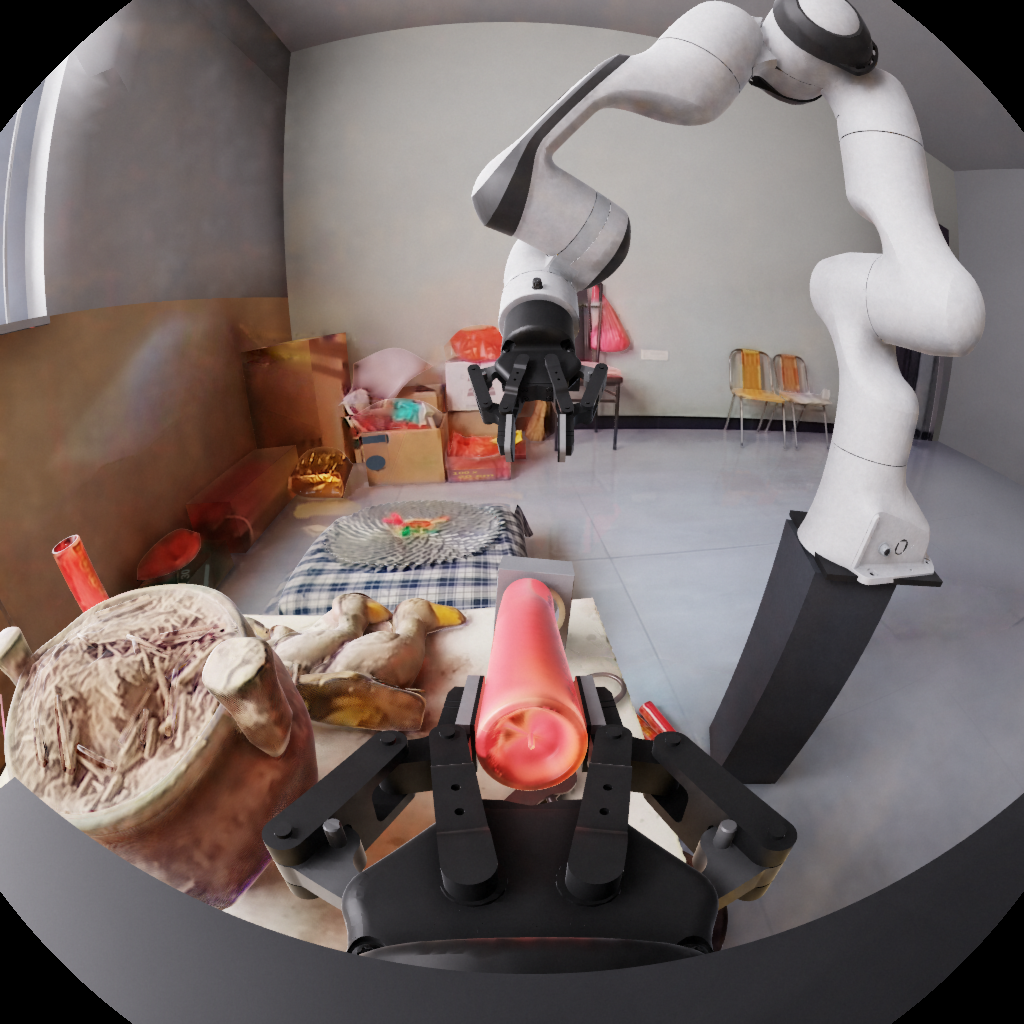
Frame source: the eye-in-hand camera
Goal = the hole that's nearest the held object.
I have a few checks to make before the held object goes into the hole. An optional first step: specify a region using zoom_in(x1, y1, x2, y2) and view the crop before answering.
zoom_in(400, 550, 610, 760)
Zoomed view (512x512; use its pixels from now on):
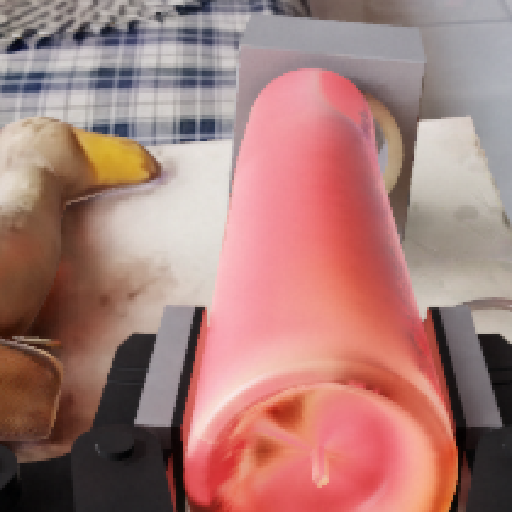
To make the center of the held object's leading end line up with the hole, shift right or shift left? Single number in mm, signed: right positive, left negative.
4.5
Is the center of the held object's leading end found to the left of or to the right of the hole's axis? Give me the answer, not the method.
left
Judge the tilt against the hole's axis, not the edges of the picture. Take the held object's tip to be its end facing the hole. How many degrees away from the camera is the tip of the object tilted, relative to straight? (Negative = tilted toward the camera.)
6.3°
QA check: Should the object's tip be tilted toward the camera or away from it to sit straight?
The tip should be tilted 6.3° toward the camera.
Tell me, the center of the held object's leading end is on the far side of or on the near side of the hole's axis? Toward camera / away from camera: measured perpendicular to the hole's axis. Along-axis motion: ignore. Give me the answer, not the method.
near side
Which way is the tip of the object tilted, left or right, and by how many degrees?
Left, 2.6 degrees
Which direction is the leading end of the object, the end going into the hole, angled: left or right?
left
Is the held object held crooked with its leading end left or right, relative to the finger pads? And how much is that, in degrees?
left, 0.6°
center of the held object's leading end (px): [311, 127]
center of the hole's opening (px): [323, 153]
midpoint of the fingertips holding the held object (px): [316, 371]
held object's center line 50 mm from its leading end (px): [314, 176]
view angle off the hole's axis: 22.0°
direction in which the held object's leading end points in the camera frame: [0.02, -0.05, 1.00]
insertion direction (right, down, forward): [0.07, -0.15, 0.99]
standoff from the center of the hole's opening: 4.4 mm
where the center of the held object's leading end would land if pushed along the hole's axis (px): [311, 122]
